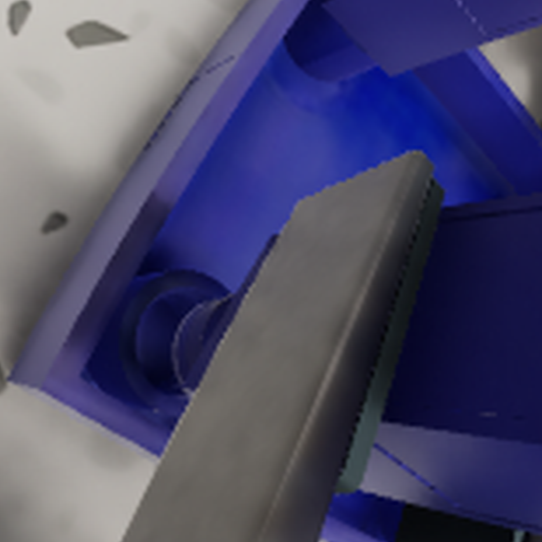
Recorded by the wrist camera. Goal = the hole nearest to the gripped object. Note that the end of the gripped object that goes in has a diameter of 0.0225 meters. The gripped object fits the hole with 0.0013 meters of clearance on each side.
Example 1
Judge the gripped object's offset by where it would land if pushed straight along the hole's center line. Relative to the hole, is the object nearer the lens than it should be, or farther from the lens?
Nearer
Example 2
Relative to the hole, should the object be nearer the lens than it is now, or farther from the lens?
Farther
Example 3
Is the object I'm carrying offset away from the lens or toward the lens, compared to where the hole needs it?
It's offset toward the lens.
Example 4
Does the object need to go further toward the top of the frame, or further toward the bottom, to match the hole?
Further toward the top
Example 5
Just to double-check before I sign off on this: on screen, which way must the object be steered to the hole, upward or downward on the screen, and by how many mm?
Upward, 1.8 mm
